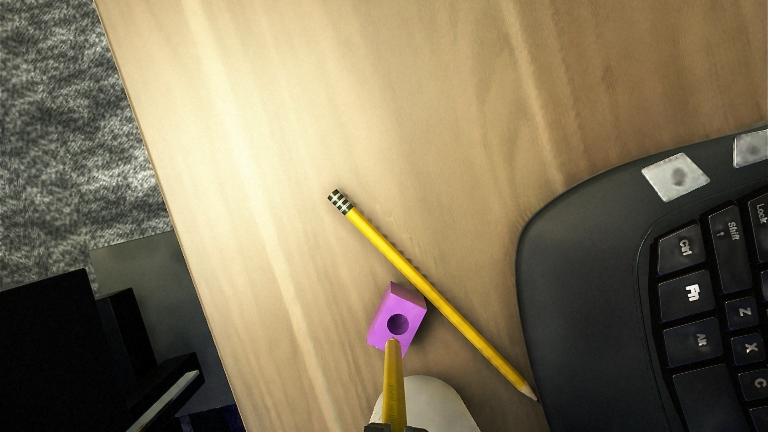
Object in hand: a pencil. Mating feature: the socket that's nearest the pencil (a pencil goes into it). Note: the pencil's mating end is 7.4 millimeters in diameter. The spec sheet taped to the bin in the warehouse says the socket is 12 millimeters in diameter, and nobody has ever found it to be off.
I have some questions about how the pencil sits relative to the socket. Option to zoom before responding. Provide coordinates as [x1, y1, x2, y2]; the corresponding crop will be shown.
[330, 290, 430, 390]
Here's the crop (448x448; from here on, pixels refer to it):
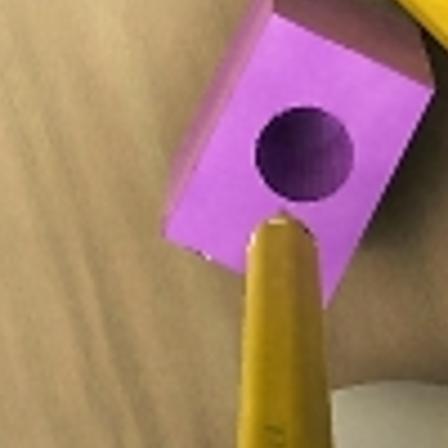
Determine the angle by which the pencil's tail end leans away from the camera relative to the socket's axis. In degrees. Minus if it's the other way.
-5
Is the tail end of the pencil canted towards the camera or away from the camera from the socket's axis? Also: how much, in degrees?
5° towards
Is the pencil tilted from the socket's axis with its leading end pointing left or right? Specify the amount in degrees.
0°
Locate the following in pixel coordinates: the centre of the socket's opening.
(304, 154)
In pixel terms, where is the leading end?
(282, 211)
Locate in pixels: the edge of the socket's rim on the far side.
(306, 203)
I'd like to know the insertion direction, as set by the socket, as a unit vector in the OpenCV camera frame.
[0.01, -0.08, 1.00]
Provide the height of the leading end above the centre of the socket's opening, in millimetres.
19.7
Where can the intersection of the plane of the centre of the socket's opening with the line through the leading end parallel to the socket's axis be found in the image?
(281, 155)
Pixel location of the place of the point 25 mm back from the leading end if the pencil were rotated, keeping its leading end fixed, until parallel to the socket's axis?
(284, 297)
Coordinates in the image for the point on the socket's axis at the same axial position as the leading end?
(307, 210)
